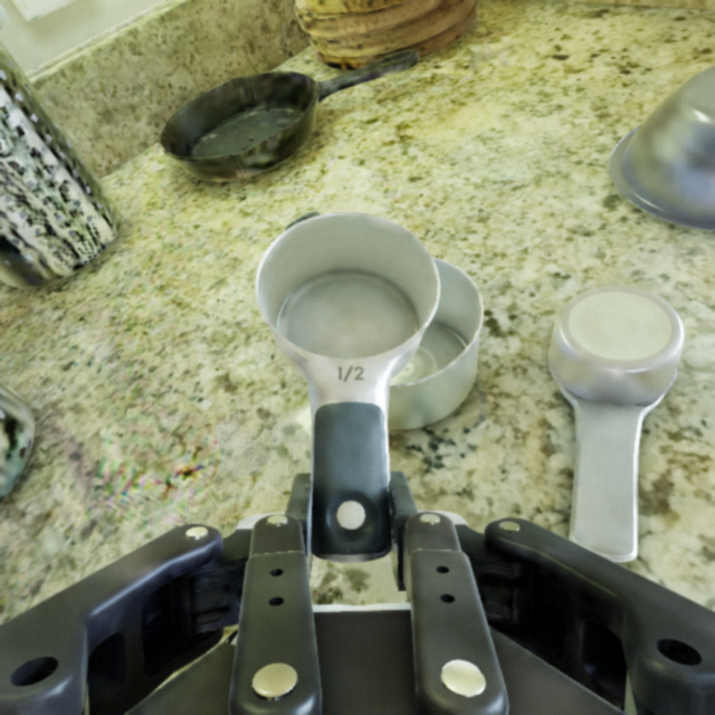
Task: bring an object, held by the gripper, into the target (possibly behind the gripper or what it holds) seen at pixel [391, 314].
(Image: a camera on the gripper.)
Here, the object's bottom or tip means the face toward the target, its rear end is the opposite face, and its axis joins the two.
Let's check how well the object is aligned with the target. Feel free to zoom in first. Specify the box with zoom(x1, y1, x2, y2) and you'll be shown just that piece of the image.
zoom(160, 90, 580, 510)
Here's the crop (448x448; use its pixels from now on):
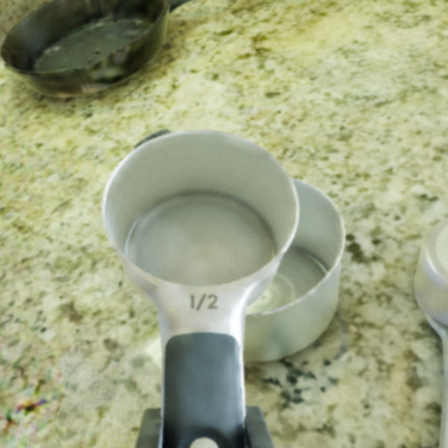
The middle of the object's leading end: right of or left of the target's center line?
Left
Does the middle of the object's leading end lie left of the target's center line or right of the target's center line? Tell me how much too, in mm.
Left, 21.1 mm
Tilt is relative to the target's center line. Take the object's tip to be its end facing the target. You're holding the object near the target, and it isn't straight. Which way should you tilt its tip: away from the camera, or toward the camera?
toward
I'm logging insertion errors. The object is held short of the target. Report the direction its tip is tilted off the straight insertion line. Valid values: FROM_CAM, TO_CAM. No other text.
FROM_CAM
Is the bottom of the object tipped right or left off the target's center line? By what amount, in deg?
Left, 12°
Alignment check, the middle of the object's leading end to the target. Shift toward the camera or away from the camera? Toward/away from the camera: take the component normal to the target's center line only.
Away
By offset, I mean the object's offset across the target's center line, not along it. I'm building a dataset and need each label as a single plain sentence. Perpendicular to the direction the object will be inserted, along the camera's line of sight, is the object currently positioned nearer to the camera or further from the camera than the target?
It is positioned nearer to the camera.
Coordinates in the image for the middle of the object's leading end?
(200, 252)
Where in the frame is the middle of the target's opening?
(246, 238)
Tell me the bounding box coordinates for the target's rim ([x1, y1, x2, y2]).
[158, 176, 341, 315]
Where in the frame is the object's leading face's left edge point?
(124, 267)
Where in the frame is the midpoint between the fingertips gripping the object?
(202, 437)
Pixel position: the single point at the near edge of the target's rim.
(272, 309)
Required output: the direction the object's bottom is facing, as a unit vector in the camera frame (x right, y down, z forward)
[-0.02, 0.48, 0.88]
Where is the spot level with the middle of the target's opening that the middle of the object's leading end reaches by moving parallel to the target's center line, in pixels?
(207, 269)
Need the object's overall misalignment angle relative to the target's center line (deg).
17°
